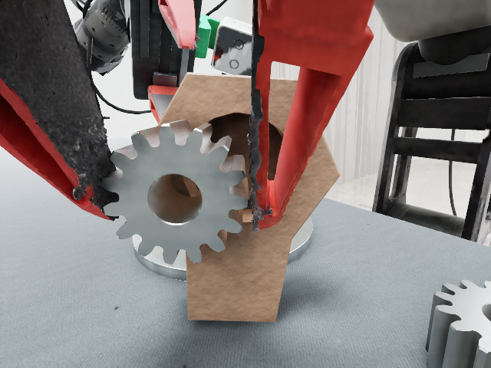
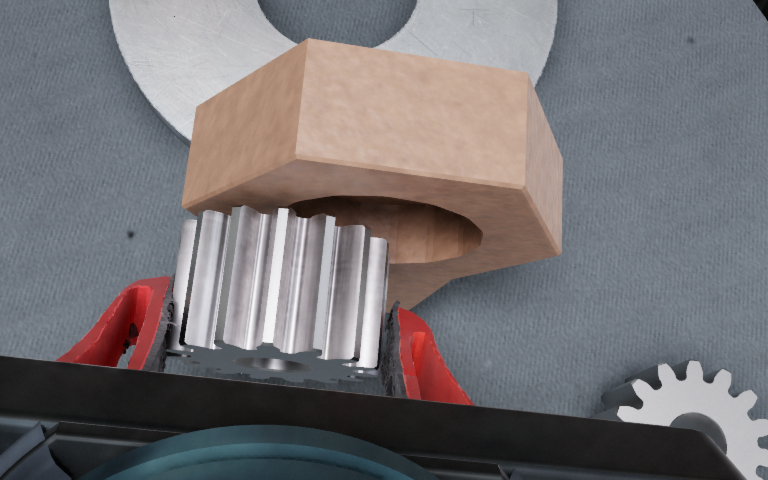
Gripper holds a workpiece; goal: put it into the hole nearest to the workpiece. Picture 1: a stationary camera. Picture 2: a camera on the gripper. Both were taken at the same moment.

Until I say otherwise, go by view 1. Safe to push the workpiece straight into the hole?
No. Move the workpiece 18 mm right and 2 mm toward the top of the picture. Then guide it straight in.
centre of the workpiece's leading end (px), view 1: (190, 177)
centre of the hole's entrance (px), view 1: (239, 170)
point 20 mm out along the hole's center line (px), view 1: (238, 184)
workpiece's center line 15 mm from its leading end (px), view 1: (182, 189)
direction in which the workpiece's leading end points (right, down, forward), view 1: [-0.01, -0.27, 0.96]
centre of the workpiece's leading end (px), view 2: (287, 240)
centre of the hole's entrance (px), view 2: (377, 233)
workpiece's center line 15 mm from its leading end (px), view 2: (279, 312)
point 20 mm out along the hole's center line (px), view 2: (369, 328)
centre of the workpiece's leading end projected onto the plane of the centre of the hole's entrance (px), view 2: (289, 226)
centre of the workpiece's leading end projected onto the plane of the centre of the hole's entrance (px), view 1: (192, 175)
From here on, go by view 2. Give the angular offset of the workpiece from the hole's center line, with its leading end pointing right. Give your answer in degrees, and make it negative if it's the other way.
0
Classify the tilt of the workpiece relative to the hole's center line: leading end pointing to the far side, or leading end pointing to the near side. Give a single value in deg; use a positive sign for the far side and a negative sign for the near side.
0
